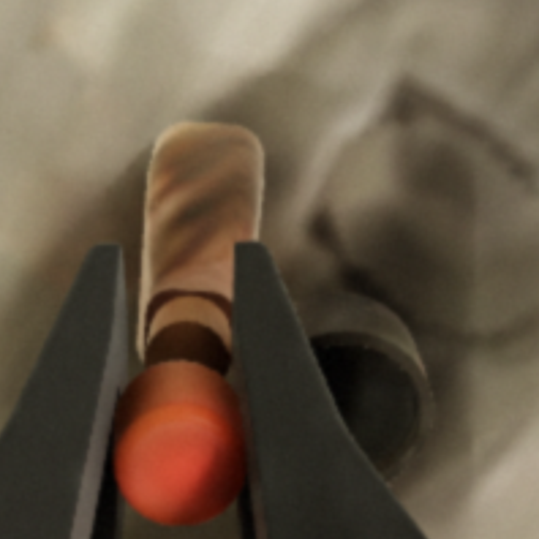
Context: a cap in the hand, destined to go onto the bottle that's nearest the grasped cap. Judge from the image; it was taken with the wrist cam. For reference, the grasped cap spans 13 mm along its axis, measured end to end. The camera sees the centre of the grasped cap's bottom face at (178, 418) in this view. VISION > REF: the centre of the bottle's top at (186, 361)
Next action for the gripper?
Tilt the cap's back end 3° left, pivoting on its leading end. Then slide it straight on.
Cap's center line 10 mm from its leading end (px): (179, 456)
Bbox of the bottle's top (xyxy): [144, 320, 229, 400]
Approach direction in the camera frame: [0.14, -0.35, 0.93]
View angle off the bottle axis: 20°
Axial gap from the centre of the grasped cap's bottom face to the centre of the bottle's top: 1.7 cm
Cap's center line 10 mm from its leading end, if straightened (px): (173, 458)
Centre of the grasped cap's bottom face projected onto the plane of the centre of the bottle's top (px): (186, 361)
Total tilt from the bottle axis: 4°
